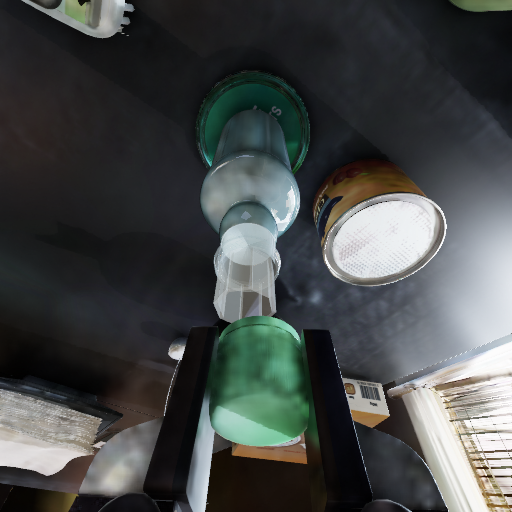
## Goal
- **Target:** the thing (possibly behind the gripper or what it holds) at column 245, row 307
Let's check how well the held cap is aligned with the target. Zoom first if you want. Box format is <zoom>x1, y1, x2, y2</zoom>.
<zoom>100, 240, 370, 510</zoom>
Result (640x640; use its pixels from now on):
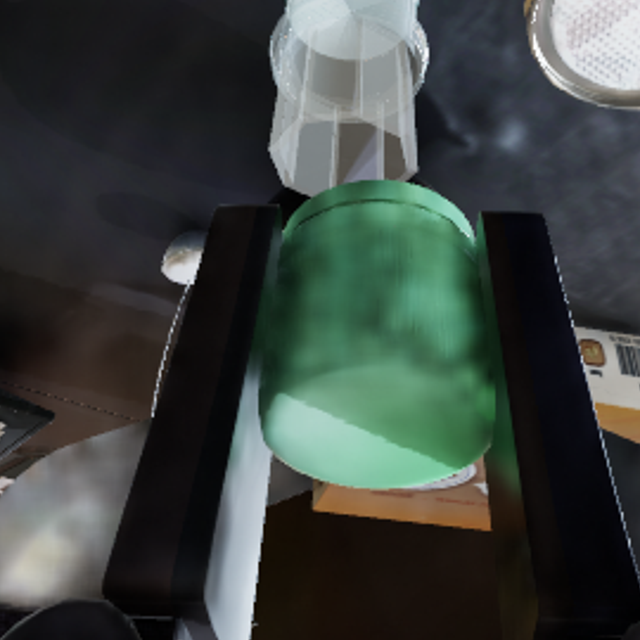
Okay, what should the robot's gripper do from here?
Tilt the held cap's rear end 9° away from the camera, pivoting on its leading end. Shift the held cap 4.7 mm left and 4.3 mm towards the camera. Then guide it straight on.
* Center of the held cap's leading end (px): (378, 250)
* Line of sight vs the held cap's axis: 49°
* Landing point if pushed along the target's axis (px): (377, 181)
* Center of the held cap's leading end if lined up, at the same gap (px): (341, 230)
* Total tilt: 9°
